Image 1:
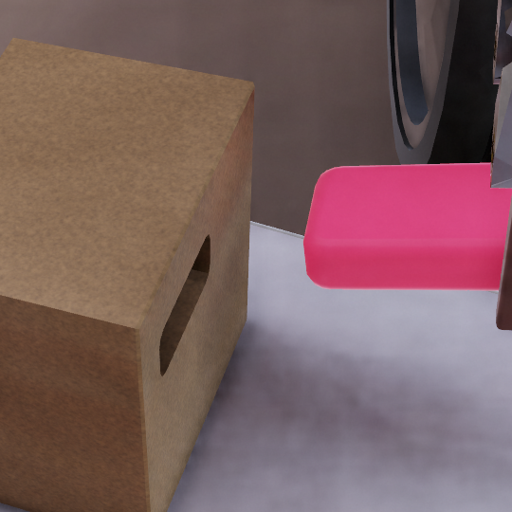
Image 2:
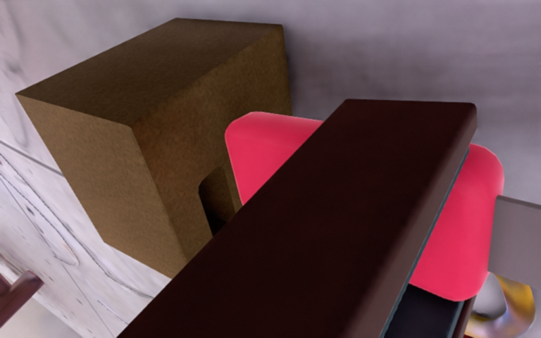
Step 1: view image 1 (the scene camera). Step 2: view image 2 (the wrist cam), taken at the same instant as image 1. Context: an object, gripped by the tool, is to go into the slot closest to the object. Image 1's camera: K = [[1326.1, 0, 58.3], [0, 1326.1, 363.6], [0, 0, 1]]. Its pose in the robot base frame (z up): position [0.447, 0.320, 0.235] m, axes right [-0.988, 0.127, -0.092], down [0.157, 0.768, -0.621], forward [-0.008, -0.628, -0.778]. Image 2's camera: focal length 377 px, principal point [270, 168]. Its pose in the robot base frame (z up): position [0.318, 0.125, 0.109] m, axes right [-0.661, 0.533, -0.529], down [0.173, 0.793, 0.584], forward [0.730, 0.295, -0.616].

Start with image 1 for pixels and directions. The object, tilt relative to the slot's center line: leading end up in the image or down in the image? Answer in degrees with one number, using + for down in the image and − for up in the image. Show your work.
Leading end at [310, 226]
30 mm back along its center line: [476, 225]
If it were straight, that would be at [471, 261]
The difference has a component of 36.5 px up in the image
At about 5.55 px/mm, that's 36.5 / 5.55 = 6.6 mm
Its back end leans asin(6.6 / 30) = 13° that way, so its leading end points down in the image
So: 13
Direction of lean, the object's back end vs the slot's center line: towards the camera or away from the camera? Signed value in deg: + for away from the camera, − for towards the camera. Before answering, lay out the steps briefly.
If it were straight, the object would be seen about 81° from end-on
It's seen about 81° from end-on
Its back end leans 81 - 81 = 0°
So: 0
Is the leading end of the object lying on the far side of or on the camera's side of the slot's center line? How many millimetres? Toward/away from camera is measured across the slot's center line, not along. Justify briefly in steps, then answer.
Image 1: leading end at [310, 226], slot at [185, 304]
Image 2: leading end at [244, 162], slot at [219, 207]
Let g be the gap along the axis, d the offset away from image 1's camera, and s the offset downward in image 1
s ≈ -19.2 mm
In image 1 it looks 19.3 mm out along the axis: 0.97 g + 0.22 d + 0.01 s = 19.3
In image 2 it looks -13.2 mm across the axis (down is positive): -0.99 d - 0.1 s = -13.2
Solving: g = 16.6 mm, d = 15.3 mm
So: far side, 15.3 mm
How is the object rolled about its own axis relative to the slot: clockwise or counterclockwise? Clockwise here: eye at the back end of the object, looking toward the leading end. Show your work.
Across its leading end, its midline runs from [308, 205] to [312, 247]
Matched to the slot, that would run from [307, 206] to [313, 245]
So it's rolled about 6° clockwise
So: clockwise
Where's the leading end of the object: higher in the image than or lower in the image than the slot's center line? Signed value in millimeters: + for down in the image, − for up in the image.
-19.2
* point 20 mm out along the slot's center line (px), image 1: [292, 330]
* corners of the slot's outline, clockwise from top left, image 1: [210, 227], [210, 273], [160, 383], [158, 338]
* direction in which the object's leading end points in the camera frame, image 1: [-0.94, -0.02, 0.33]
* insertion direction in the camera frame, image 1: [-0.92, -0.24, 0.30]
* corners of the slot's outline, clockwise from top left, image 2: [196, 186], [222, 162], [238, 225], [217, 250]
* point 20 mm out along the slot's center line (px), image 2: [271, 227]
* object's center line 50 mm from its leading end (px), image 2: [440, 219]
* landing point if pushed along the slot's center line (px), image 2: [197, 148]
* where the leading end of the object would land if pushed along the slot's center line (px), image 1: [226, 208]
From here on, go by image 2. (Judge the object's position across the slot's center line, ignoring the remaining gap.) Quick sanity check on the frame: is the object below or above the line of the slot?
Above
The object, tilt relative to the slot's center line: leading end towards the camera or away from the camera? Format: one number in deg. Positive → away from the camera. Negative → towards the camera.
13
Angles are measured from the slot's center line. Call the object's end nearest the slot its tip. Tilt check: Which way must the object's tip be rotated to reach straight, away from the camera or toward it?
The tip must be rotated 13° toward the camera.
